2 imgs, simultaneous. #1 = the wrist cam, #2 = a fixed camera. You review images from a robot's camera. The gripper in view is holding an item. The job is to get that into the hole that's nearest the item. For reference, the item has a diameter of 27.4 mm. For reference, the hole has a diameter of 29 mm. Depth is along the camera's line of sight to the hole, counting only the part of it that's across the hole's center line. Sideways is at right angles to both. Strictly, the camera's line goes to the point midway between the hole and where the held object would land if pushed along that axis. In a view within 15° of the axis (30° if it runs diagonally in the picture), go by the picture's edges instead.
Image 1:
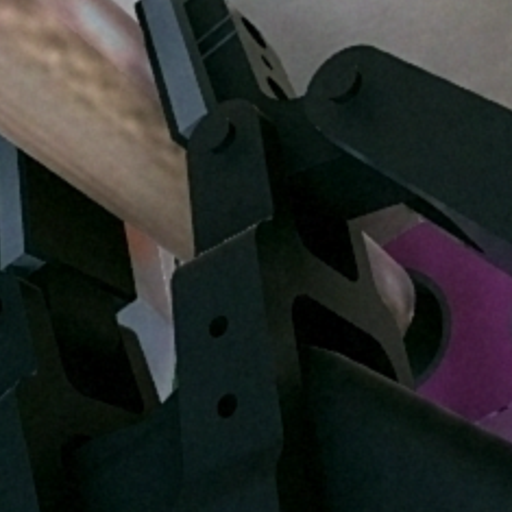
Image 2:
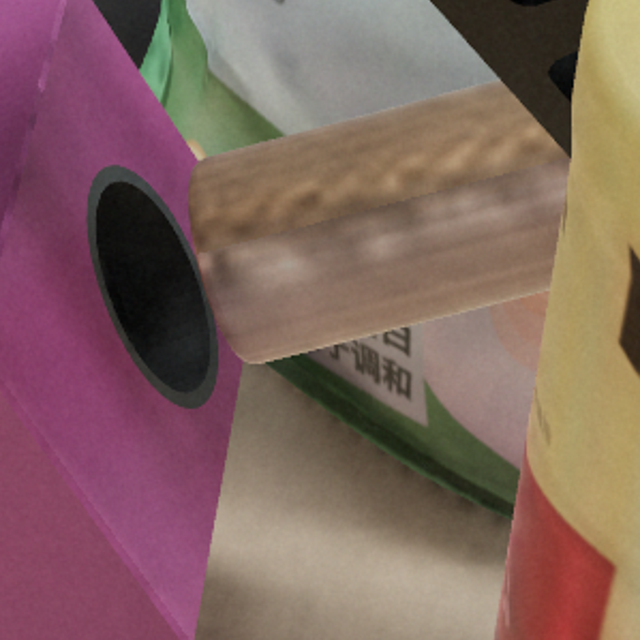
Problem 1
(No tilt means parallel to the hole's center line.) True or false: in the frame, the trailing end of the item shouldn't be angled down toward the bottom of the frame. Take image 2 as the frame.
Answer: True
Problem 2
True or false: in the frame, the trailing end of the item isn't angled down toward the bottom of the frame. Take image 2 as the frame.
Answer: False
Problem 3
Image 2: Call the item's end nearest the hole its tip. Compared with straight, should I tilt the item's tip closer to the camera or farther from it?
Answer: Farther from the camera.
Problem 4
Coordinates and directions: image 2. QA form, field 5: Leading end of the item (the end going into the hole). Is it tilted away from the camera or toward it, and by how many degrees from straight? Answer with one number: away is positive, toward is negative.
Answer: -8°
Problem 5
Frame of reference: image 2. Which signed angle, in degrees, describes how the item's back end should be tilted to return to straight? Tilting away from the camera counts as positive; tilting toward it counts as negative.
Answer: -8°
